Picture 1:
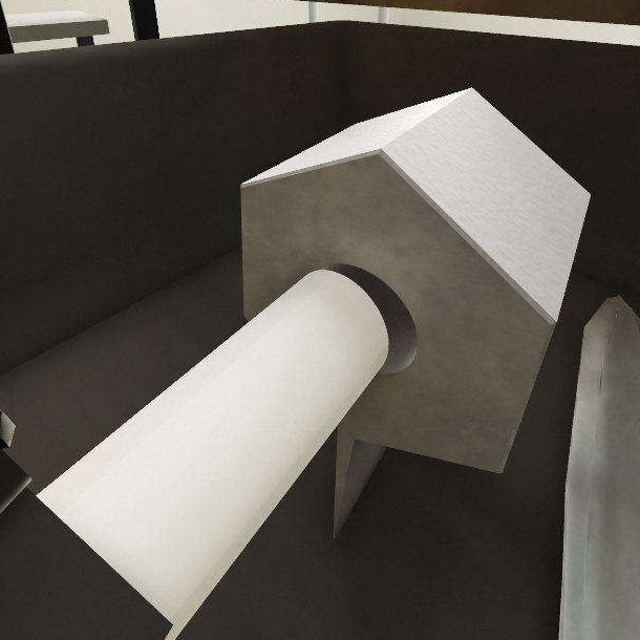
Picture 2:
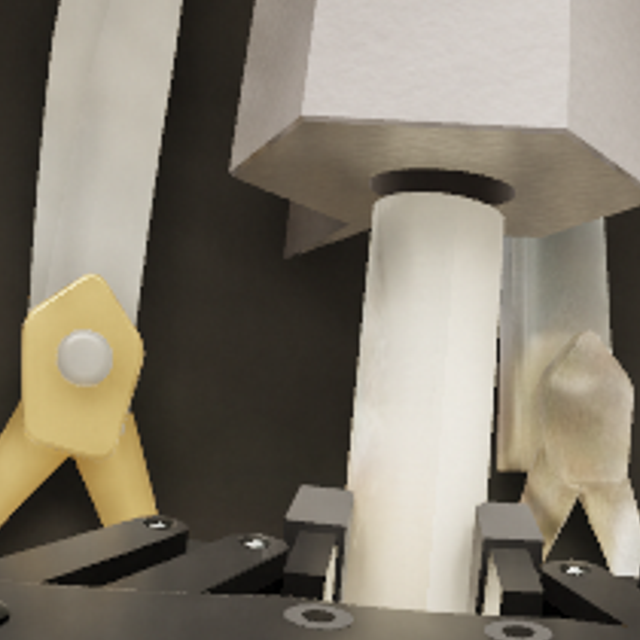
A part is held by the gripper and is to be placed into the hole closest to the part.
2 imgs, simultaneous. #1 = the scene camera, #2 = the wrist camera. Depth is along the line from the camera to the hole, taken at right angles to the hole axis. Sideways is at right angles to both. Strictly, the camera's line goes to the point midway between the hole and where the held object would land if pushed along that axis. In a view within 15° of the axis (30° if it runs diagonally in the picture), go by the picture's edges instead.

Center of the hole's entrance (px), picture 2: [441, 190]

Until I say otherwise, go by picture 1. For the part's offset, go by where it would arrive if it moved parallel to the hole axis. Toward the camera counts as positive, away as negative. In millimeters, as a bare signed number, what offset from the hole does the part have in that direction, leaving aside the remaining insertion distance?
1.4

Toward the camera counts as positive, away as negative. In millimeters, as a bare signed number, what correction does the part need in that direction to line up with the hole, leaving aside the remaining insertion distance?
-1.4

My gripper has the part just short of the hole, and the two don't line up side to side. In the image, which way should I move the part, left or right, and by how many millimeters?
Right, 2.0 mm
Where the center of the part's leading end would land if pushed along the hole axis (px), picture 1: [353, 306]
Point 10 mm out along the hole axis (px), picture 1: [325, 360]

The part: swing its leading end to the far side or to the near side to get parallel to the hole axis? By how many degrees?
Near side, 1°
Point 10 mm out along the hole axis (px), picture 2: [437, 258]
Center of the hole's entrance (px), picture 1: [359, 319]
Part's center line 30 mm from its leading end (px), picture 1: [183, 480]
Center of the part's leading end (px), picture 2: [439, 212]
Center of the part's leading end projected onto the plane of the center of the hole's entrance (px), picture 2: [441, 185]
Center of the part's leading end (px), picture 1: [340, 320]

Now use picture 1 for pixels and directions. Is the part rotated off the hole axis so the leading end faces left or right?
Right

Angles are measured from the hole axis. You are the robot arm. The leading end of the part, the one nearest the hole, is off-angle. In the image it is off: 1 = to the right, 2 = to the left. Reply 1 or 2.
1
